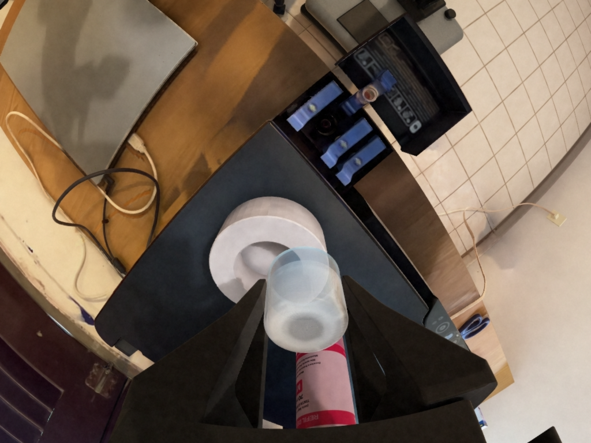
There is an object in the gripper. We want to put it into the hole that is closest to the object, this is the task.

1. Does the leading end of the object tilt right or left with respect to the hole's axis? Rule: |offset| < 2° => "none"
none
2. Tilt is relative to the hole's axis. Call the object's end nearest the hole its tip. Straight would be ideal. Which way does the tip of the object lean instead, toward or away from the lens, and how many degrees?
Away from the lens, 4°
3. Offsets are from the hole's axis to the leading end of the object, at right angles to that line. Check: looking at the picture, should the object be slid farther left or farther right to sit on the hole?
Farther left
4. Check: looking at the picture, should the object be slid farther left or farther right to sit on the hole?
Farther left
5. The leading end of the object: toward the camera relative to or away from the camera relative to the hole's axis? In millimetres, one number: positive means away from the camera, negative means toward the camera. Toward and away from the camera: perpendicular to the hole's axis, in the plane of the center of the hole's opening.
-8
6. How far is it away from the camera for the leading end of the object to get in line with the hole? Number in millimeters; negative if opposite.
8
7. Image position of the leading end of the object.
[303, 277]
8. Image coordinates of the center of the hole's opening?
[268, 271]
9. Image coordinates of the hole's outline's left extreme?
[233, 269]
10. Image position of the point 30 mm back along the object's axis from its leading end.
[306, 320]
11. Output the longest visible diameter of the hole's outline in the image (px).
70 px
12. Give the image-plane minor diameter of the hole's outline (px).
56 px
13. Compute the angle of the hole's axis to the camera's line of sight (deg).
37°
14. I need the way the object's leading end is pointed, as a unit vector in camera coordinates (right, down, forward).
[-0.01, -0.38, 0.93]
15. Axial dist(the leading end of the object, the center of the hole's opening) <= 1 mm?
No
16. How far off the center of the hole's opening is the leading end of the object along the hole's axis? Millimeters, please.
14 mm
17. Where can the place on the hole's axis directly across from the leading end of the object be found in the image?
[265, 288]
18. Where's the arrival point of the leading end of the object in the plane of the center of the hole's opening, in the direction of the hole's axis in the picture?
[302, 261]
